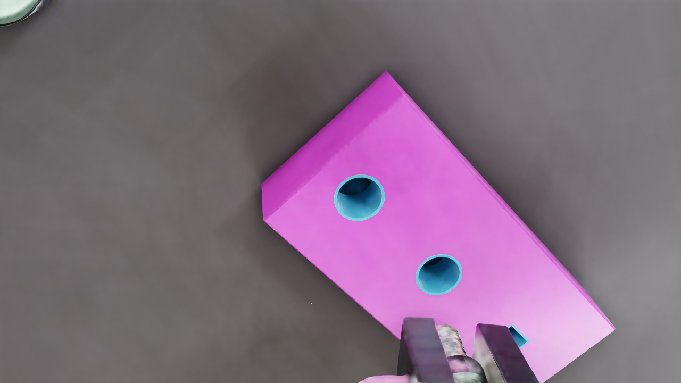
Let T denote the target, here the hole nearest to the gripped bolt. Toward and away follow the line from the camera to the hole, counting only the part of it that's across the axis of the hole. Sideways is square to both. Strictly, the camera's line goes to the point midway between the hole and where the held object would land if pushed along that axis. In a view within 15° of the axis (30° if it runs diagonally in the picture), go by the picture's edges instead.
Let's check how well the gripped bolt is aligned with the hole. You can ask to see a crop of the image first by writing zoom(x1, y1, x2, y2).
zoom(350, 183, 550, 383)
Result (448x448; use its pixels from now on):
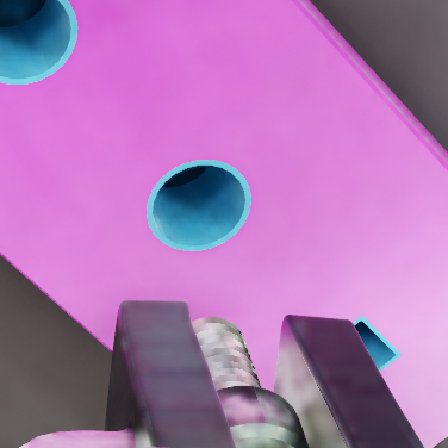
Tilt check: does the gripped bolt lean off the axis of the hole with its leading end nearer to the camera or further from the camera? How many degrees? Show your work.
Leading end at [208, 348]
10 mm back along its center line: [225, 402]
If it were straight, that would be at [233, 407]
The difference has a component of 7.4 px nearer to the camera
At about 7.51 px/mm, that's 7.4 / 7.51 = 1.0 mm
Its tail end leans asin(1.0 / 10) = 6° that way, so its leading end points further from the camera
Answer: further, 6°
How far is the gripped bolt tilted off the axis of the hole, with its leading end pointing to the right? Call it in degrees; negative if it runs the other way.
3
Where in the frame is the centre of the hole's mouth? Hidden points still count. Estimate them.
[199, 206]
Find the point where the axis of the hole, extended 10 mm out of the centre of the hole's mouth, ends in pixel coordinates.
[220, 251]
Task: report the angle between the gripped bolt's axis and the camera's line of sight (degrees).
34°
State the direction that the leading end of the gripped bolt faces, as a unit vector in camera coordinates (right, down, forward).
[-0.04, -0.36, 0.93]
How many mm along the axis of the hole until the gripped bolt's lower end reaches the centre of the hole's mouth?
25.5 mm
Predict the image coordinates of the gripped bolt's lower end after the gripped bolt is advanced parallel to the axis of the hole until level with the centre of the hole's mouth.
[156, 222]
